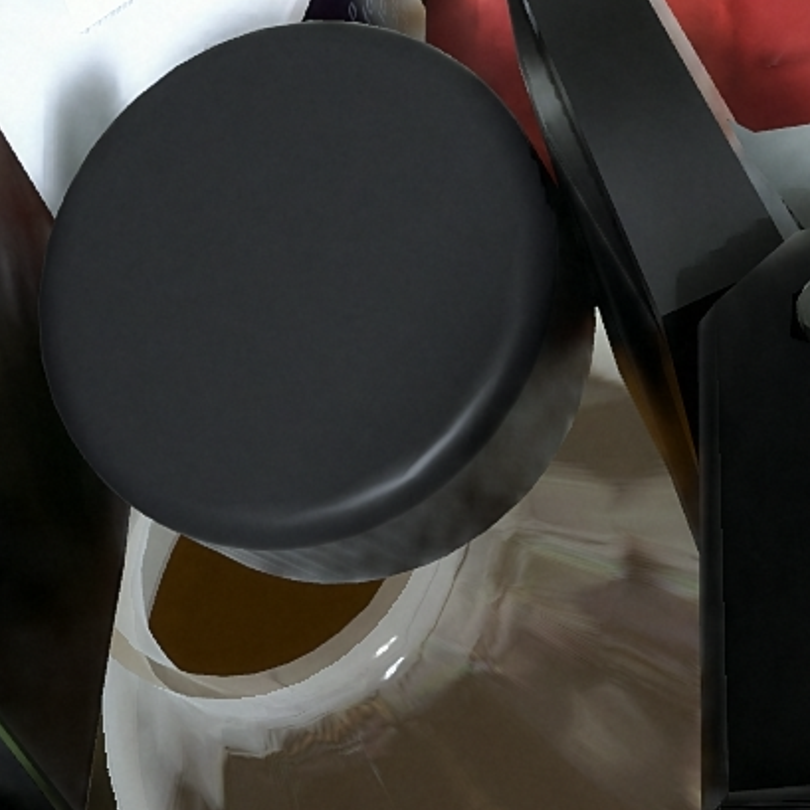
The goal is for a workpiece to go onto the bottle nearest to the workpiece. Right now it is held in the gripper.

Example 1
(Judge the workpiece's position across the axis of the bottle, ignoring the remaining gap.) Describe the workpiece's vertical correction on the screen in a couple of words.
Move it down

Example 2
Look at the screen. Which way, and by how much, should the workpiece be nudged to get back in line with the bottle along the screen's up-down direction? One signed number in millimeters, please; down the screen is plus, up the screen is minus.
+6 mm

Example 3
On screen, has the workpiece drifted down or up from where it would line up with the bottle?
Up

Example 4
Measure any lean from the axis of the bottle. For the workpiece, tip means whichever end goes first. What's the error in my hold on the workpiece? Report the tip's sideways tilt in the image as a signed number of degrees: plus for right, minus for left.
-2.4°

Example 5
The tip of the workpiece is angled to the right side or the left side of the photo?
It is angled to the left side.

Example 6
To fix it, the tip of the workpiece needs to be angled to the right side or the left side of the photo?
It needs to be angled to the right side.

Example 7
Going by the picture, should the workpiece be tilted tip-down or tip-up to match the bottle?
tip-down

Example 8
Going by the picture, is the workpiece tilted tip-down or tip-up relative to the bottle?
tip-up

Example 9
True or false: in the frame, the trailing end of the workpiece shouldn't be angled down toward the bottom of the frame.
True

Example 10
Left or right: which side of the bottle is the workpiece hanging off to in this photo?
right

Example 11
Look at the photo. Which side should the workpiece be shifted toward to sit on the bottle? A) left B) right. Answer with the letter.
A

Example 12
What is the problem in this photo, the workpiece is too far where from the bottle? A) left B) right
B
